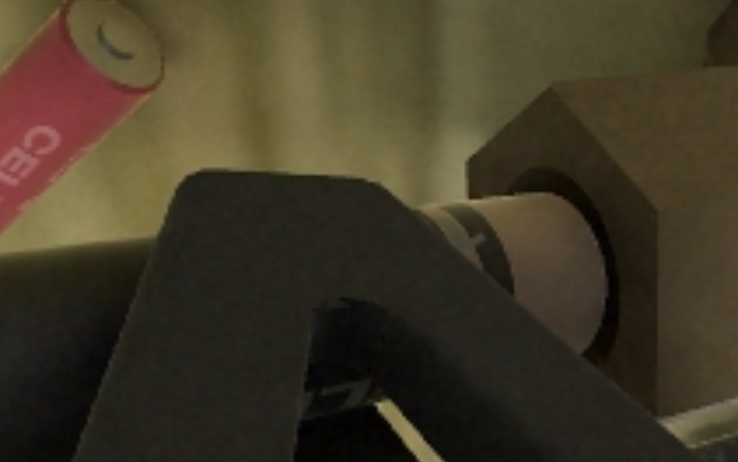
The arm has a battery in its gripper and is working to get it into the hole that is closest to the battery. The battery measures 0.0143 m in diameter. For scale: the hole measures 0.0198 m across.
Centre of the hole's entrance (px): (552, 276)
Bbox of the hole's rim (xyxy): [494, 166, 619, 386]
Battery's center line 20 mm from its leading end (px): (361, 308)
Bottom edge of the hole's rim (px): (573, 386)
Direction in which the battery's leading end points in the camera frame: [0.79, -0.11, 0.61]
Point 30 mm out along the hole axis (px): (225, 339)
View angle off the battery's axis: 50°
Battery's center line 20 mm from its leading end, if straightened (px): (350, 315)
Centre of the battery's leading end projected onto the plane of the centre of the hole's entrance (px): (575, 272)

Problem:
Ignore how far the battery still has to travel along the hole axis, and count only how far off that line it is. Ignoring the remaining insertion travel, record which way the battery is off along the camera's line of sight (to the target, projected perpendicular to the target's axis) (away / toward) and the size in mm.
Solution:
Toward, 3.9 mm

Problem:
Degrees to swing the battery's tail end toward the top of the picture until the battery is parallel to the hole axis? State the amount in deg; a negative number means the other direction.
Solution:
-1

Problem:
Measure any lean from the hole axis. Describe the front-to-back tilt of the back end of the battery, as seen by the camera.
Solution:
Leaning toward the camera

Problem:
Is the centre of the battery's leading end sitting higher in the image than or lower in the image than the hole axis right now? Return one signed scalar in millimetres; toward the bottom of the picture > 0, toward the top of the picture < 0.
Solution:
0.0
